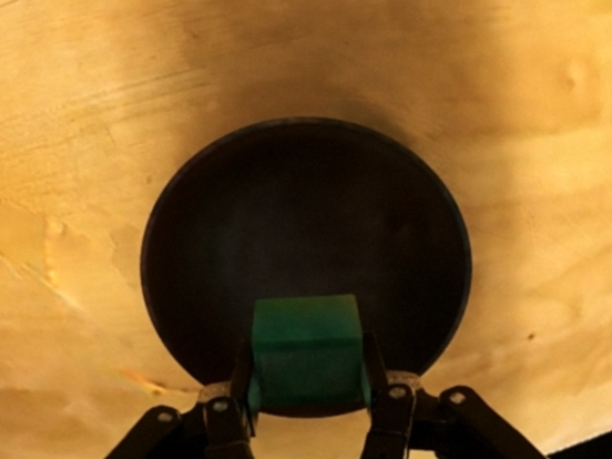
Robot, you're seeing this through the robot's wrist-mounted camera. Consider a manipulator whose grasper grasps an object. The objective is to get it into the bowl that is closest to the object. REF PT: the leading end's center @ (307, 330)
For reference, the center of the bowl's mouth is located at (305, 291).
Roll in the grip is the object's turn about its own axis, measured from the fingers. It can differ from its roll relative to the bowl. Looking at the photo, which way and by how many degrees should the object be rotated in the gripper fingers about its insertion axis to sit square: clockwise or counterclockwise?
counterclockwise, 2°

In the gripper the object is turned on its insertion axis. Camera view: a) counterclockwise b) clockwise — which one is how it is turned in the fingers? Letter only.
b

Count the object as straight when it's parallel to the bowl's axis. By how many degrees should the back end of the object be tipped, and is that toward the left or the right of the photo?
2°, toward the left.

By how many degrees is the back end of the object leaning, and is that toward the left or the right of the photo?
2°, toward the right.

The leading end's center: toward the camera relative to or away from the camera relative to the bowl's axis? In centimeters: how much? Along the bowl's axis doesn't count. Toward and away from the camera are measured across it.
away, 0.08 cm

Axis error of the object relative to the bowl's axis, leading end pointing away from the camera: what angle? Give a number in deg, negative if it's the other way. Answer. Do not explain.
-9

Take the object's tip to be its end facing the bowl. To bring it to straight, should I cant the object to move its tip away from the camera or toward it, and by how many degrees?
Tip away from the camera, 9°

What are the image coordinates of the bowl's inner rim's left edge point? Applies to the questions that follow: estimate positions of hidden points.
(146, 284)

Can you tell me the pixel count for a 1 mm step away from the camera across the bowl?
1.8

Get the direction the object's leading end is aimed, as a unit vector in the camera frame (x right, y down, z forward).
[-0.04, -0.35, 0.94]

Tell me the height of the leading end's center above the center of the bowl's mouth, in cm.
3.55 cm

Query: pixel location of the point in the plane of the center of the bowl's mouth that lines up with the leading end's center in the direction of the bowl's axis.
(307, 292)

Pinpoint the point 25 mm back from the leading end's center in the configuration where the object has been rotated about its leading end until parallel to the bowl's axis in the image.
(307, 365)

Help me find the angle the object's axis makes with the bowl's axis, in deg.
9°
